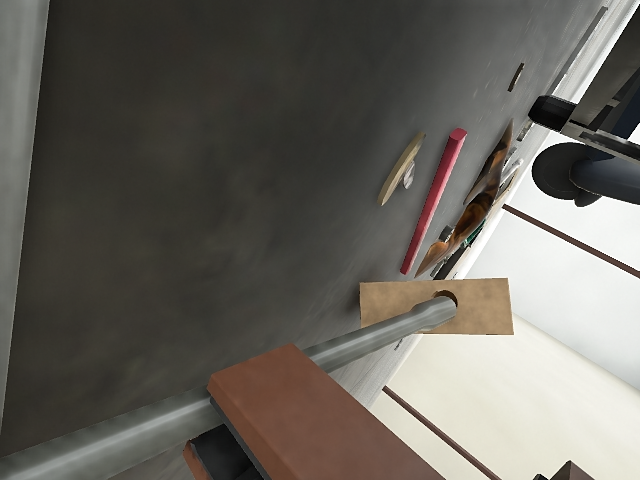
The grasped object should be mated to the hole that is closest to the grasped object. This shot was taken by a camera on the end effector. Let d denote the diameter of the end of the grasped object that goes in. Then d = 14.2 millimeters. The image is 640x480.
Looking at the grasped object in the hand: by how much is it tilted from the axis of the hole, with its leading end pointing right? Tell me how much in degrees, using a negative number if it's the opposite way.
20.0
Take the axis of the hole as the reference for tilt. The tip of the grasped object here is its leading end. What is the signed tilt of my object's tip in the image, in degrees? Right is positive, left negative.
20.0°
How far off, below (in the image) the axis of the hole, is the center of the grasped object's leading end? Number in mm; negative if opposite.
3
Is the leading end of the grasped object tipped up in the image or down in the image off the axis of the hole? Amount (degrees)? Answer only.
up, 7.3°
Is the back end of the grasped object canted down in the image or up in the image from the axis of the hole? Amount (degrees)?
down, 7.3°
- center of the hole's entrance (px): (443,302)
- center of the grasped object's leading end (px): (444,308)
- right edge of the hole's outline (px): (457,303)
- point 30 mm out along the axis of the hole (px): (442,304)
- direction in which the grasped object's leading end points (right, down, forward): [0.65, -0.01, 0.76]
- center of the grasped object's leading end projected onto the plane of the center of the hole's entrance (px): (445,307)
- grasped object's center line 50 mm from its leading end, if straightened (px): (440,312)
